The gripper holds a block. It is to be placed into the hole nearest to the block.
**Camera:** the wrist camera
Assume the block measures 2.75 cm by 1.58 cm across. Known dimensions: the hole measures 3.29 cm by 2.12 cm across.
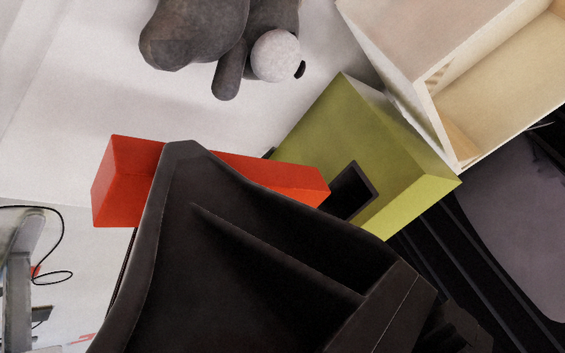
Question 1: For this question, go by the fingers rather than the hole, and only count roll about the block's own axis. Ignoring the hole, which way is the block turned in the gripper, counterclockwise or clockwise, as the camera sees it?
It's turned clockwise in the gripper.
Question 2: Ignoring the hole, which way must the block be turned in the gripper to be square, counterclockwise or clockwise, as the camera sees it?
It must be turned counterclockwise in the gripper.
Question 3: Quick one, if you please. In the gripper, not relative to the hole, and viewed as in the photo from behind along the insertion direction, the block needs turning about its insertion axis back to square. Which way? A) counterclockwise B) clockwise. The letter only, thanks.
A
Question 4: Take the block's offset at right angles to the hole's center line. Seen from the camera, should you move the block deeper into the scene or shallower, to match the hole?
Deeper
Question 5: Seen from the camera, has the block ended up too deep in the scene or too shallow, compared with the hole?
Too shallow
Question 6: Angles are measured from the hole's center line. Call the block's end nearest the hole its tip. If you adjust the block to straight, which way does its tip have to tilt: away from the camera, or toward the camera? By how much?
Away from the camera, 3 degrees
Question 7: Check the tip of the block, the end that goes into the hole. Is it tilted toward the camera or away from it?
Toward the camera
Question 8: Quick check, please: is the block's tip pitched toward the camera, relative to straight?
Yes
